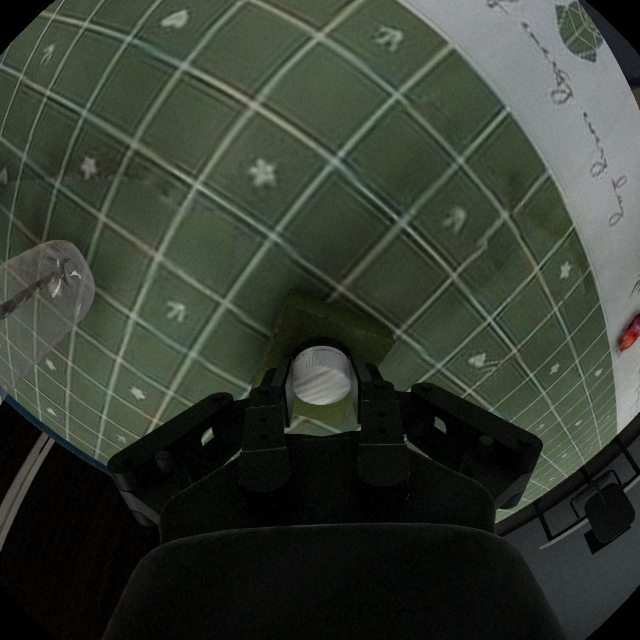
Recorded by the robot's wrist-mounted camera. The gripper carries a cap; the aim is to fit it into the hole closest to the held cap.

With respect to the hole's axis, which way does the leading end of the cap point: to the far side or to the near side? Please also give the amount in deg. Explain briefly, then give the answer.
If it were straight, the cap would be seen about 40° from end-on
It's seen about 45° from end-on
Its tail end leans 45 - 40 = 5° to the far side, so its leading end points to the near side
Answer: Near side, 5°
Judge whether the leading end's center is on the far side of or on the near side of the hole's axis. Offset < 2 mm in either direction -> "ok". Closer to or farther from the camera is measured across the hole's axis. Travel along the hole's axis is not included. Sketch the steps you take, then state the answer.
Leading end at (321, 366), hole at (321, 362)
Gap along the axis ≈ 4.0 mm
Pushed straight in, it lands at (321, 362)
Its miss has a component of 0.2 px to the near side
Scale that way ≈ 1.34 px/mm
Offset = 0.2 / 1.34 = 0.1 mm
Answer: ok
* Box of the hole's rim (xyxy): [290, 337, 351, 384]
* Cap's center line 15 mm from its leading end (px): (322, 386)
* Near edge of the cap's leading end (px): (320, 345)
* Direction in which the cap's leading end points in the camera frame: [-0.03, -0.58, 0.81]
